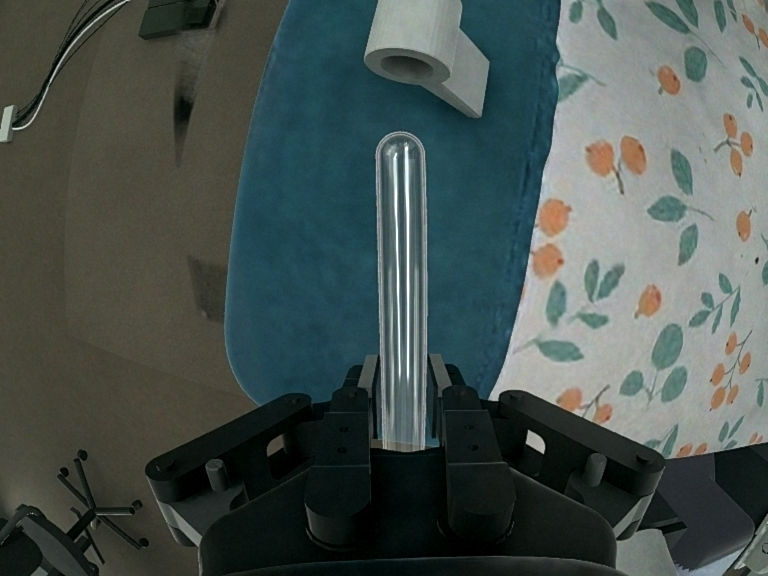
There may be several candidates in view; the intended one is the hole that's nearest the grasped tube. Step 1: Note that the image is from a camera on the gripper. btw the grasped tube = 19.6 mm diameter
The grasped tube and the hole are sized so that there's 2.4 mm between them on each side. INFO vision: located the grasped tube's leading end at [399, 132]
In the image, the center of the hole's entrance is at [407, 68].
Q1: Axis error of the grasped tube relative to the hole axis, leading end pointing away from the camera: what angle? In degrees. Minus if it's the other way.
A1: 2
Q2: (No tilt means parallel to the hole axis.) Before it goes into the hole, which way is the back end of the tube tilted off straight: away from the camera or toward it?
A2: The back end is tilted 2° toward the camera.
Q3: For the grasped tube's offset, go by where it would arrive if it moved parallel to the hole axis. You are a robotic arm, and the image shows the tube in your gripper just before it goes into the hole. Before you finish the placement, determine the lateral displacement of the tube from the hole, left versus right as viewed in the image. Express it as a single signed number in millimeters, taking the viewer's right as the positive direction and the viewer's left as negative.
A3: +2.3 mm
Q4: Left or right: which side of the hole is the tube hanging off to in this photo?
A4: right
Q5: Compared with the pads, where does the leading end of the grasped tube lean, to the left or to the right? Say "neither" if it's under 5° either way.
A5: neither
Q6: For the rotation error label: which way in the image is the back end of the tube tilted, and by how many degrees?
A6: Right, 12°
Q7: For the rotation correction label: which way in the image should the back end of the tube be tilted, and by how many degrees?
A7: Left, 12°
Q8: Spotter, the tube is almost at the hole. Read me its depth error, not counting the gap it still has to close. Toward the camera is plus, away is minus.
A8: +7.7 mm
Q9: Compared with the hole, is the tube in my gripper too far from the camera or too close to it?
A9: It's too close to the camera.
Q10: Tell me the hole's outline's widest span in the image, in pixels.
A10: 56 px
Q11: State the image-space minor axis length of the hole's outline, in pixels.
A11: 22 px
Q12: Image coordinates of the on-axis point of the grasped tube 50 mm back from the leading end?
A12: [402, 255]
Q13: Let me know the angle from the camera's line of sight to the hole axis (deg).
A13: 66°
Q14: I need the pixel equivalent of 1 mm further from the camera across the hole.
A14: 0.9
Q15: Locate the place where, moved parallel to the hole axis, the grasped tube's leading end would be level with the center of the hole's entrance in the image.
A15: [413, 62]
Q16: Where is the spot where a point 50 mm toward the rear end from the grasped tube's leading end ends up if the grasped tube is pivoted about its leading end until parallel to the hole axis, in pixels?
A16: [376, 252]
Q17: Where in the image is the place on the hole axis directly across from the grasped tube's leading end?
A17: [393, 135]
